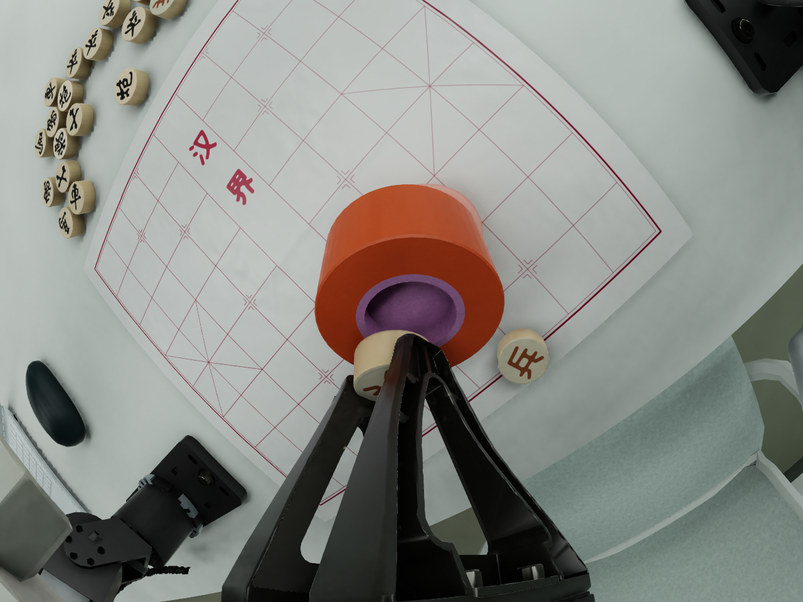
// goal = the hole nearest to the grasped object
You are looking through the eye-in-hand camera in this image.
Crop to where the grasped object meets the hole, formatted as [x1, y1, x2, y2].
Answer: [250, 240, 480, 470]
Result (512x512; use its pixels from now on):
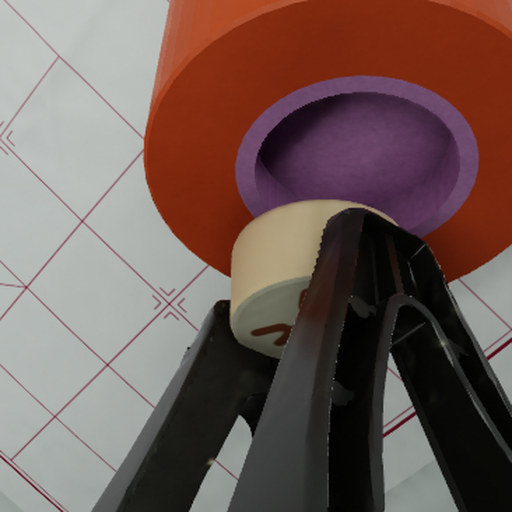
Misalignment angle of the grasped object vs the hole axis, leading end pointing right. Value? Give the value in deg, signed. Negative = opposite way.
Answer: 0
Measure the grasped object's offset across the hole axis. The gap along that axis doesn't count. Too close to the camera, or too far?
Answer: Too far.
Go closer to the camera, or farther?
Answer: Closer.
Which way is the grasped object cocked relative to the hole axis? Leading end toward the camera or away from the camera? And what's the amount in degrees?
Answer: Toward, 6°
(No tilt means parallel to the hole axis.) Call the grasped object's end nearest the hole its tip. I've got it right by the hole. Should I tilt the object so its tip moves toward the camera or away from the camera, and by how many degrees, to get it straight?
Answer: Tip away from the camera, 6°
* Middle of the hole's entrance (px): x=357, y=173
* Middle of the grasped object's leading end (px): x=320, y=251
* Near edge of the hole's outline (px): x=353, y=92
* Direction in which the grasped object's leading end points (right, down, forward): [-0.05, -0.73, 0.68]
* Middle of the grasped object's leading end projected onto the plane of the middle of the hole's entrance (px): x=319, y=234
